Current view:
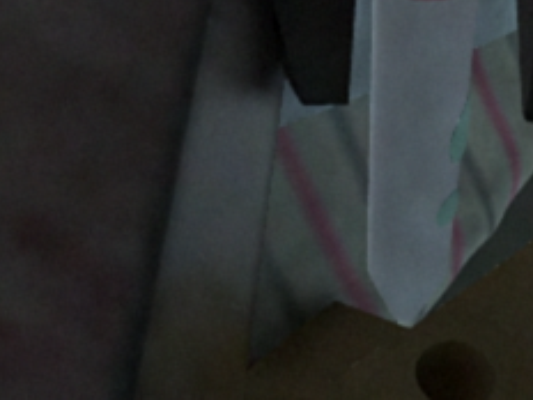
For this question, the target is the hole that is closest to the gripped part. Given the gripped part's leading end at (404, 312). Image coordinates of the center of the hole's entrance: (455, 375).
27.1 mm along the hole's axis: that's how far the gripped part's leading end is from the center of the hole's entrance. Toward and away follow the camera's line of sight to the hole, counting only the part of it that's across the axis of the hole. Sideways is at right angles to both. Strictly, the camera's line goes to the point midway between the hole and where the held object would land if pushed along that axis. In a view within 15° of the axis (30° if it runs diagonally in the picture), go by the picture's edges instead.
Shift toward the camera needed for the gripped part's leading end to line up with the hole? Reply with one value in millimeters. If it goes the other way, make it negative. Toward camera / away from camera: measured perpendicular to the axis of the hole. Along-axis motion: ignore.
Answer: -8.6

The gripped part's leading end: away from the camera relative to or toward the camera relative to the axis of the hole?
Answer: Toward

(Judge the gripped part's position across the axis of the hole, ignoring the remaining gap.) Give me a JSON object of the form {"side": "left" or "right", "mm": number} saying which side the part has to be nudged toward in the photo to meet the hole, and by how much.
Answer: {"side": "right", "mm": 9.9}

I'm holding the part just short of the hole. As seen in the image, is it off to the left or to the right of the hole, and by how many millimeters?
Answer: To the left, 9.9 mm

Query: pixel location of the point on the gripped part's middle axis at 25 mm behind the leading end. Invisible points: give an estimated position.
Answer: (411, 203)

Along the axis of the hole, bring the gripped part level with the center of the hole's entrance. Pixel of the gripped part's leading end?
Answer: (365, 392)

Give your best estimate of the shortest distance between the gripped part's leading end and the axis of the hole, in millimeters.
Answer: 13.1
